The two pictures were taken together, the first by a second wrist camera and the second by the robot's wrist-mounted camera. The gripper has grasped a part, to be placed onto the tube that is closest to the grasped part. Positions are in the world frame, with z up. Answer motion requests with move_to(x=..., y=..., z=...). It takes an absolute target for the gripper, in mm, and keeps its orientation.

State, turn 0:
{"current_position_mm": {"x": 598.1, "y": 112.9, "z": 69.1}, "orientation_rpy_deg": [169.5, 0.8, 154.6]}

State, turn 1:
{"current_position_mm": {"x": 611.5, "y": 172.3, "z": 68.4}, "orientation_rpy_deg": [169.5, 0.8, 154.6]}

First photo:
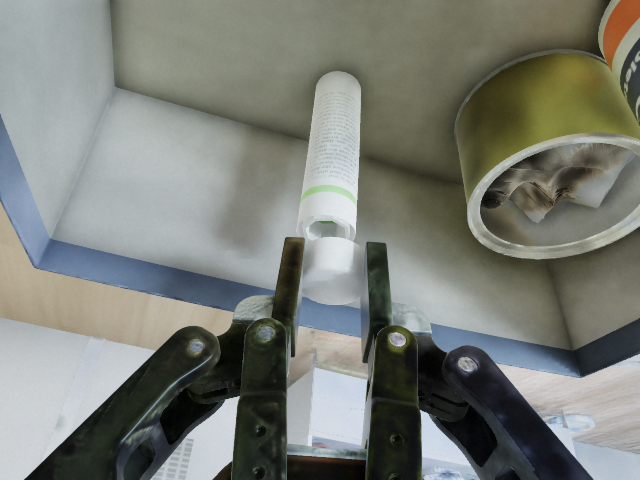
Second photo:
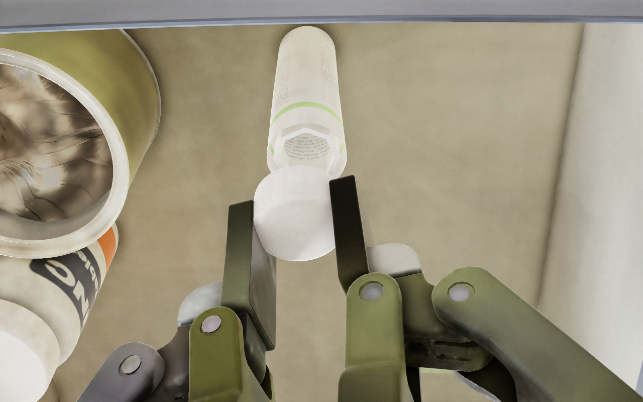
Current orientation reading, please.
[169.5, 0.8, 154.6]
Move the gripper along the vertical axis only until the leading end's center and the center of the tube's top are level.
move_to(x=611.5, y=172.3, z=53.4)
